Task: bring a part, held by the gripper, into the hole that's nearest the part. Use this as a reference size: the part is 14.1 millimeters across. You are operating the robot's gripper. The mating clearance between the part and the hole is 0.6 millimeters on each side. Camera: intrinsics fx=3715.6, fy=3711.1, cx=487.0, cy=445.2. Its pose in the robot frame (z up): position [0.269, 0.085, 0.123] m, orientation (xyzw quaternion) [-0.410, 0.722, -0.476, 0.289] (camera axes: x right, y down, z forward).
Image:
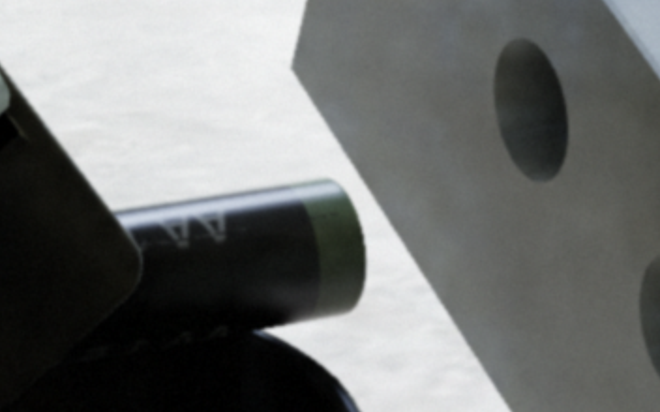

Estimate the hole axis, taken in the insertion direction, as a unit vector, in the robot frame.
[0.00, -1.00, 0.00]
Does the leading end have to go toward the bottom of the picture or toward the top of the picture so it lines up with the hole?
Up
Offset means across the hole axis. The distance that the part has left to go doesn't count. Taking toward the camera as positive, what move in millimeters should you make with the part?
-2.0 mm
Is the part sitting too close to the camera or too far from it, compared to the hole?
Too close
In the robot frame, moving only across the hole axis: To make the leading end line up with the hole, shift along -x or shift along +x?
+x
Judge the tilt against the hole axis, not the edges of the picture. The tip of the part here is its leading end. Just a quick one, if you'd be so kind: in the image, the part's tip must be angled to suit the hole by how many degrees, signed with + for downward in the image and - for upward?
-2°
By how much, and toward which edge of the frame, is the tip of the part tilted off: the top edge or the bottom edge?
2° toward the bottom edge
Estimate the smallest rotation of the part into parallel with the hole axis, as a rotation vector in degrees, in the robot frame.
[-2, 0, 1]
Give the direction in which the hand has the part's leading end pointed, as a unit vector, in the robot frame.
[-0.02, -1.00, -0.04]
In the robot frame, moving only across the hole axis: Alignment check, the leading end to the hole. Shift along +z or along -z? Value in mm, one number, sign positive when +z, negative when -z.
8.3
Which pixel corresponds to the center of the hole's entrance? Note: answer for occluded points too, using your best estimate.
[530, 110]
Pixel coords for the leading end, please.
[347, 243]
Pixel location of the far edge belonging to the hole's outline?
[496, 118]
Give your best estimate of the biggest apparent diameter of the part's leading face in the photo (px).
137 px
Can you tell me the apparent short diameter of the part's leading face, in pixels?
58 px
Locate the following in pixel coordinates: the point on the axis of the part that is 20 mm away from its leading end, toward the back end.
[166, 273]
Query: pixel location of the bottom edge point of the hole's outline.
[545, 182]
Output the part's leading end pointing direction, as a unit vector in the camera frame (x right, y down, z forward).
[0.88, -0.17, 0.45]
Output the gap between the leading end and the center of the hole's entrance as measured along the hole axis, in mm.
24.8 mm
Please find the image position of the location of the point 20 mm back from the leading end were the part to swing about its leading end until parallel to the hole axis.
[167, 281]
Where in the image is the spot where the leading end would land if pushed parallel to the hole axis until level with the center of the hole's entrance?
[557, 199]
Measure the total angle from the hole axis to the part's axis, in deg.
2°
